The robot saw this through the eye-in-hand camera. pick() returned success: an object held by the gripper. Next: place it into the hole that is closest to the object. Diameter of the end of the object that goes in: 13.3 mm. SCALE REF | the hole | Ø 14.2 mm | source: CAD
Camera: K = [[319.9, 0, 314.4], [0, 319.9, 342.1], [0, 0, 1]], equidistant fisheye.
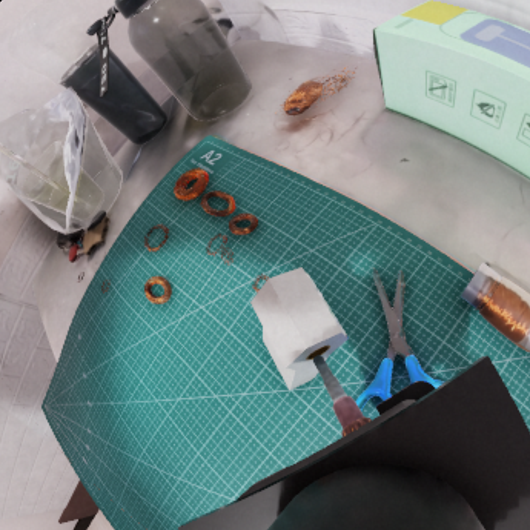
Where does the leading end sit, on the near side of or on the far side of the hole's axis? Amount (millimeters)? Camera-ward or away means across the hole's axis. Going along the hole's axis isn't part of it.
Hard to tell from this view: somewhere between 12.0 mm to the near side and 4.0 mm to the far side. I'd look again from closer, or from another side.
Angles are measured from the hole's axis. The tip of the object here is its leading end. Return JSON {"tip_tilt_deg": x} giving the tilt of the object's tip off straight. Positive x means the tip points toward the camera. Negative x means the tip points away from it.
{"tip_tilt_deg": -10}
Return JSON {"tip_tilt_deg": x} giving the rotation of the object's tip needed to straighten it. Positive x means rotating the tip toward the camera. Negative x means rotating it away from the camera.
{"tip_tilt_deg": 10}
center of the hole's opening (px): (318, 352)
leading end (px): (317, 357)
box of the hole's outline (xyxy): [308, 346, 328, 359]
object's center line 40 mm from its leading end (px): (349, 414)
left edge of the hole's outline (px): (308, 358)
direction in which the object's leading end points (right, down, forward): [-0.44, -0.78, 0.45]
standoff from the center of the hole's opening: 1.9 mm
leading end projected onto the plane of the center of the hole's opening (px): (315, 354)
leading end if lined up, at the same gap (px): (319, 355)
